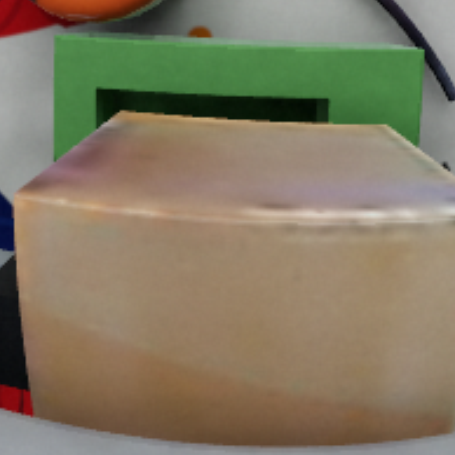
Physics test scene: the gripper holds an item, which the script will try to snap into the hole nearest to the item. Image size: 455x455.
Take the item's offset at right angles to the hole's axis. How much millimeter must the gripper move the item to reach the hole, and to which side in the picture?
10 mm to the left
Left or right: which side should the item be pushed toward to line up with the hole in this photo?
left
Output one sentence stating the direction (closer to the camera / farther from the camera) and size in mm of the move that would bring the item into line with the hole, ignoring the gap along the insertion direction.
Move it 1 mm farther from the camera.
